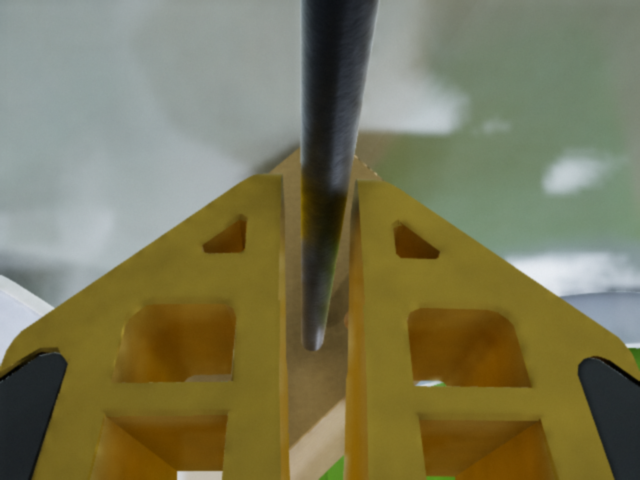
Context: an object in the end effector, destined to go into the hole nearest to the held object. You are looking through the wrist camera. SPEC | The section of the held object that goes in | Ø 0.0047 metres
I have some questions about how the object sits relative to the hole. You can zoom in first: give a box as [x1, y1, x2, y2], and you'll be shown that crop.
[220, 270, 390, 440]
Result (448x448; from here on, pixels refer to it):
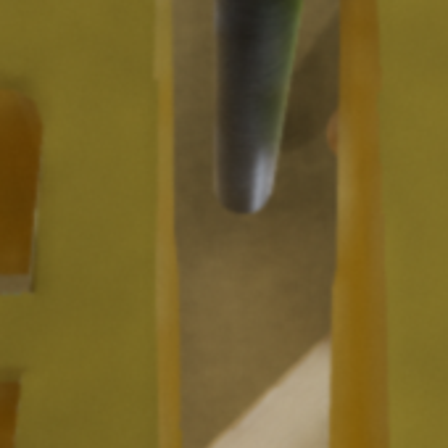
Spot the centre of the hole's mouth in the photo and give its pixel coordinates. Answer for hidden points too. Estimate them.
[361, 131]
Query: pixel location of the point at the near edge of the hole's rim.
[372, 163]
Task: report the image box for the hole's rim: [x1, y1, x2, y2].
[326, 98, 396, 165]
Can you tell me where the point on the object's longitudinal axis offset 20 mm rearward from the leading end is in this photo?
[249, 105]
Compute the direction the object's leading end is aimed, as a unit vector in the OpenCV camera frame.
[-0.03, 0.41, 0.91]
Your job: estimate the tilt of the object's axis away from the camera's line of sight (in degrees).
16
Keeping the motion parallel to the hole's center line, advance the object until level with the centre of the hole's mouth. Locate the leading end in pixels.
[246, 198]
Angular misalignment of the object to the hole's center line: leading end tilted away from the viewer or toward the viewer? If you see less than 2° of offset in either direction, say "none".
Away
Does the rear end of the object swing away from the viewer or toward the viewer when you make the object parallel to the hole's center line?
Away
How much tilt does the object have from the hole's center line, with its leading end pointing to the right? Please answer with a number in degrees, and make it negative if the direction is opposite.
-8
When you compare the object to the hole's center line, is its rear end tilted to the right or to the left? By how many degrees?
8° right
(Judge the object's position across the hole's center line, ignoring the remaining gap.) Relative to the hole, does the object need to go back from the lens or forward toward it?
Back from the lens, 2.4 mm.
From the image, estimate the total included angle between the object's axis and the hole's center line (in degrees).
9
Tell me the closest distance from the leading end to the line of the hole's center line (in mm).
10.3
